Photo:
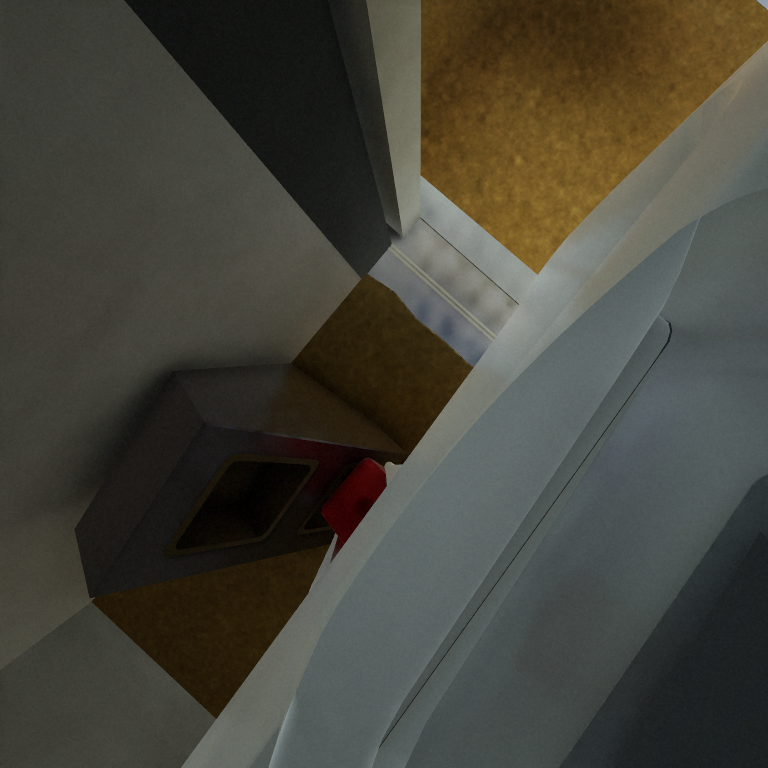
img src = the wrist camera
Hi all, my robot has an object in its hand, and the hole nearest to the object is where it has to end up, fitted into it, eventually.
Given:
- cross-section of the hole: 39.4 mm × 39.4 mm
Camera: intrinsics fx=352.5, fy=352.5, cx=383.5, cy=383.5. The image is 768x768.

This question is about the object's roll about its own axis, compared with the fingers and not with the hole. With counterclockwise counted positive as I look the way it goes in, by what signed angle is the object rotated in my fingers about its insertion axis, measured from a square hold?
-6°
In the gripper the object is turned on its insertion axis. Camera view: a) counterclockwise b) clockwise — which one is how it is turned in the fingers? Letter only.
b
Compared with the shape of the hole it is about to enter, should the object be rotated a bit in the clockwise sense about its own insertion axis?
No
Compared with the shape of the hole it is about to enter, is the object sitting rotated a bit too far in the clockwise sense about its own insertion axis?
Yes
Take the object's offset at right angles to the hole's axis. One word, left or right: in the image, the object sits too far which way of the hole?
right
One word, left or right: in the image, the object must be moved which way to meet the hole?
left
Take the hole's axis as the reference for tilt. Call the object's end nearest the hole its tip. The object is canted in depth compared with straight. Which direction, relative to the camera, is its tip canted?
Away from the camera
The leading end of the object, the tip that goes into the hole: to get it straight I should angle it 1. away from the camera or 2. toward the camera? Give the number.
2
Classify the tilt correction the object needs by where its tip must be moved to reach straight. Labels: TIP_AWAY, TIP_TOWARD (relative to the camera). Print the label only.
TIP_TOWARD
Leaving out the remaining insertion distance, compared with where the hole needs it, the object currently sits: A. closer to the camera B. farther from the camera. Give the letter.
A
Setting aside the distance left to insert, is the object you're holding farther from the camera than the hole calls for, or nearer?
Nearer
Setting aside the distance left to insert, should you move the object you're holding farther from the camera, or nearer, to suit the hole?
Farther
